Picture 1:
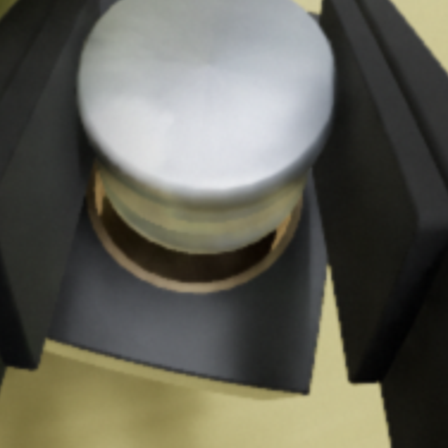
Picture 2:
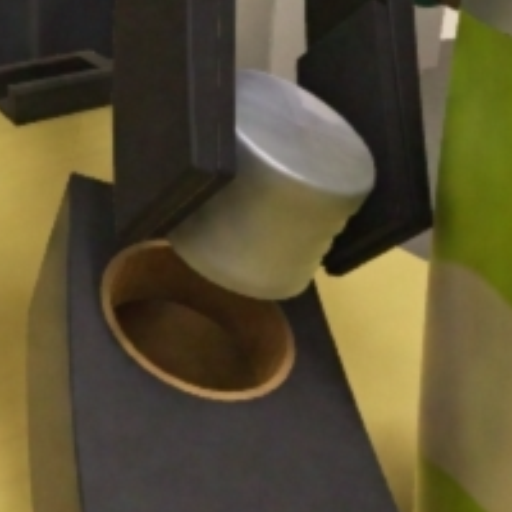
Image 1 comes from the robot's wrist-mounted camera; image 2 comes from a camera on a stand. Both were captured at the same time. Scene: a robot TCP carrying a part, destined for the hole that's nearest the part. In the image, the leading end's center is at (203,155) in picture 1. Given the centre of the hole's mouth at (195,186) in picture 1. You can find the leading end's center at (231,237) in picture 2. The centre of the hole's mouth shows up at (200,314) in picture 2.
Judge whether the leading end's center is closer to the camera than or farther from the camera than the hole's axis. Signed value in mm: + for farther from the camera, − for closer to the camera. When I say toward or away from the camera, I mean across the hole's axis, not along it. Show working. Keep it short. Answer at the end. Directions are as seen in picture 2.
Picture 2: leading end at (231,237), hole at (200,314)
Picture 1: leading end at (203,155), hole at (195,186)
Let g be the gap along the axis, d the offset away from picture 2's camera, and s the offset to the right in picture 2
s ≈ -1.0 mm
In picture 2 it looks 12.9 mm out along the axis: 0.77 g + 0.64 d = 12.9
In picture 1 it looks 4.5 mm out along the axis: 0.38 g - 0.82 d + 0.42 s = 4.5
Solving: g = 15.7 mm, d = 1.3 mm
Final answer: 1.3

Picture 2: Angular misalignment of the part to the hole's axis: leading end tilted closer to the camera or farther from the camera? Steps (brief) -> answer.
If it were straight, the part would be seen about 56° from end-on
It's seen about 58° from end-on
Its back end leans 58 - 56 = 2° farther from the camera, so its leading end points closer to the camera
Final answer: Closer

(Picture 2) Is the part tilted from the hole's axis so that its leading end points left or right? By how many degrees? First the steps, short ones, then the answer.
Leading end at (231,237)
20 mm back along its center line: (291,137)
If it were straight, that would be at (284,136)
The difference has a component of 6.1 px right
At about 6.65 px/mm, that's 6.1 / 6.65 = 0.9 mm
Its back end leans asin(0.9 / 20) = 3° that way, so its leading end points left
Final answer: 3° left

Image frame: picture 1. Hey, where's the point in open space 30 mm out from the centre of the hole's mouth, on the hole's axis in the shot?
(213,91)

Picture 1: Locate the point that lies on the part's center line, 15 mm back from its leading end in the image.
(206,100)

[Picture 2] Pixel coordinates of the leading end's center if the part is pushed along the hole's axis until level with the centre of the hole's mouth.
(197,307)

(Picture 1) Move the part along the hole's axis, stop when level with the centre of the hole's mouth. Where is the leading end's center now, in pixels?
(195,195)

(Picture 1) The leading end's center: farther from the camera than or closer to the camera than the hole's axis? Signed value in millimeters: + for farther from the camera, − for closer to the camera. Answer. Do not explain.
-1.6

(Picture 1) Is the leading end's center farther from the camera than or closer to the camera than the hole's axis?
Closer
